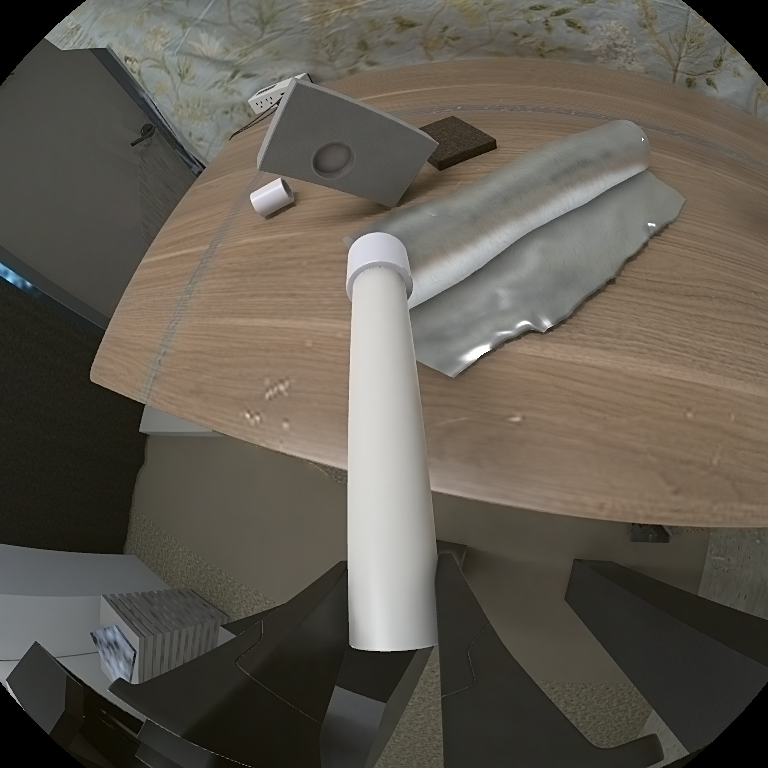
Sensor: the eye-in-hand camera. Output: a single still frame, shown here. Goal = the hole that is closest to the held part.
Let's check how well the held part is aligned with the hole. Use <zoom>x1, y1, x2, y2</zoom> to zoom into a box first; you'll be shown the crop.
<zoom>180, 90, 560, 470</zoom>
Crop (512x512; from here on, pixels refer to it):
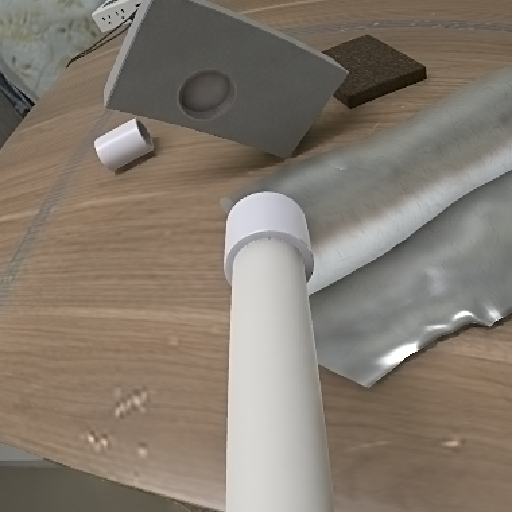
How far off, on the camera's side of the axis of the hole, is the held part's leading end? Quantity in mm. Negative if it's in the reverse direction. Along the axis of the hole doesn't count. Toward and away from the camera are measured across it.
-8
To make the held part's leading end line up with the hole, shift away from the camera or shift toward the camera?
Toward
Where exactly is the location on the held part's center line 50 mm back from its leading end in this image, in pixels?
[270, 302]
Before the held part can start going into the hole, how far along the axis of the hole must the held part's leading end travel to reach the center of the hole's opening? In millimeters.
120 mm
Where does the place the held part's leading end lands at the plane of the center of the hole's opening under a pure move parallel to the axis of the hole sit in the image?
[208, 107]
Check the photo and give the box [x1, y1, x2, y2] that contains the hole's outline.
[178, 69, 234, 119]
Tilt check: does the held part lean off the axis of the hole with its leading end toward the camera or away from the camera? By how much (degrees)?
Away, 15°
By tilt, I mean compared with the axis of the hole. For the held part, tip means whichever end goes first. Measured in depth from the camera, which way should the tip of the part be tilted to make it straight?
Toward the camera
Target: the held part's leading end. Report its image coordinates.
[266, 225]
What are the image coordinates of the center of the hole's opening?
[207, 95]
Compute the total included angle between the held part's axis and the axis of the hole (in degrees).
18°
